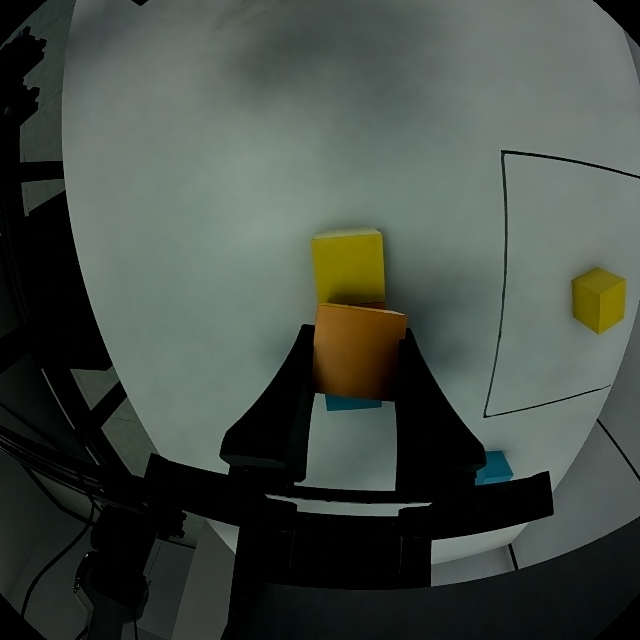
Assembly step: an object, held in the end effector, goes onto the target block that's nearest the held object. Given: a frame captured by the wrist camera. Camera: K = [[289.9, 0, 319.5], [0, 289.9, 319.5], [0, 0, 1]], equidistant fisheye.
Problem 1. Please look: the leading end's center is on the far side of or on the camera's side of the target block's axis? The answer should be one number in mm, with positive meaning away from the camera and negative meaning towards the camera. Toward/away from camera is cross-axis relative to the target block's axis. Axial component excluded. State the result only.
-3

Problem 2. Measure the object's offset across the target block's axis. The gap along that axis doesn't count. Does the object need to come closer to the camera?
No.

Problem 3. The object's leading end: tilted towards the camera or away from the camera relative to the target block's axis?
Away

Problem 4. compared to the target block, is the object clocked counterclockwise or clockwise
clockwise

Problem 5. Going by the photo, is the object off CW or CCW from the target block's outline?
It's off 12° CW.

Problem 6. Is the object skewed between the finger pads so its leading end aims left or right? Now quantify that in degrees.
Left, 2°

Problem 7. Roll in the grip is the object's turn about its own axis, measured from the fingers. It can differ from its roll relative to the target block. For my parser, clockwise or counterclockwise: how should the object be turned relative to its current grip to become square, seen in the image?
counterclockwise

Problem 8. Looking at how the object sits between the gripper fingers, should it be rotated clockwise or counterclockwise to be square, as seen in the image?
Counterclockwise

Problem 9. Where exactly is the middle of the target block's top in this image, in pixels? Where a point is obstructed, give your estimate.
(353, 335)

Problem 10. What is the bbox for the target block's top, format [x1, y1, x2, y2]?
[317, 301, 386, 365]

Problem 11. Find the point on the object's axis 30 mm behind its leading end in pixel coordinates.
(356, 351)

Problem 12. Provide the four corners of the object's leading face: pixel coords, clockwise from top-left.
(323, 302), (393, 311), (383, 378), (316, 370)

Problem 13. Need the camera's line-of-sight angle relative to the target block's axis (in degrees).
27°

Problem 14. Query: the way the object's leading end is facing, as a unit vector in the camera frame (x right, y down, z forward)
[0.08, -0.08, 0.99]

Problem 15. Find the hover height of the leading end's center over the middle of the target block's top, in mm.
13 mm

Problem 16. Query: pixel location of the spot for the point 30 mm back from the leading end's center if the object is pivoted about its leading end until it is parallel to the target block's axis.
(357, 370)

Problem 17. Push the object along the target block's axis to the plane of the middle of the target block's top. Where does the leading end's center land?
(353, 331)
